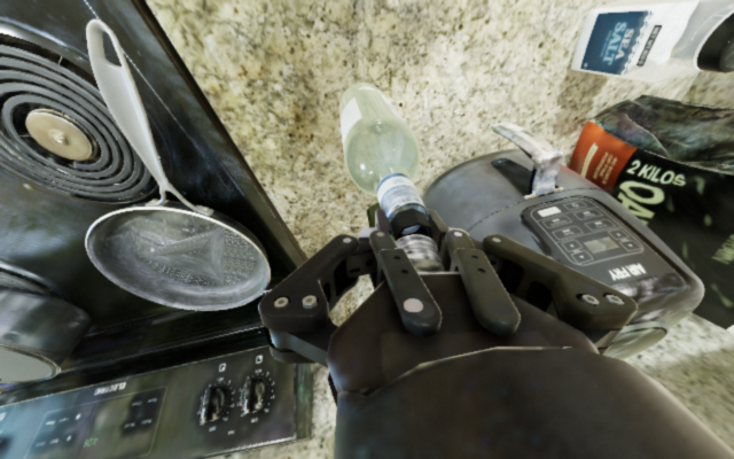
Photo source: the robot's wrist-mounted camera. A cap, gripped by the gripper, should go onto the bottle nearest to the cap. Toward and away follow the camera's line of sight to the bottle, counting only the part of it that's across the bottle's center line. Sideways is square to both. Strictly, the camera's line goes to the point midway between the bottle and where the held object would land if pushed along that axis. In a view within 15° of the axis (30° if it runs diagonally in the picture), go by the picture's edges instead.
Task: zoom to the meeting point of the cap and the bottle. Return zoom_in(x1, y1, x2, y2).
zoom_in(350, 170, 470, 290)
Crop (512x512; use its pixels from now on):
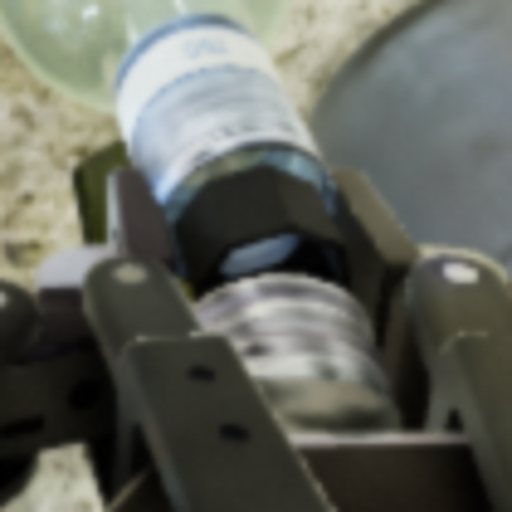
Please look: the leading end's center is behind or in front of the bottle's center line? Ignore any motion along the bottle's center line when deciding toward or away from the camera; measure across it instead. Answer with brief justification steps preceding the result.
Leading end at (266, 347), bottle at (273, 289)
Gap along the axis ≈ 6.5 mm
Pushed straight on, it lands at (254, 315)
Its miss has a component of 18.4 px away from the viewer
Scale that way ≈ 4.61 px/mm
Offset = 18.4 / 4.61 = 4.0 mm
Answer: behind
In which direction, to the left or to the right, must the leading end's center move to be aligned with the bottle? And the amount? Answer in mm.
right, 3.9 mm
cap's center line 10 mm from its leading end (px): (278, 401)
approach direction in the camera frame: [-0.12, -0.65, 0.75]
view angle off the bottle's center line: 47°
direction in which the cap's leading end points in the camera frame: [-0.01, -0.66, 0.75]
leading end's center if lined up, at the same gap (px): (286, 321)
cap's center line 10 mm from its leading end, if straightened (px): (286, 400)
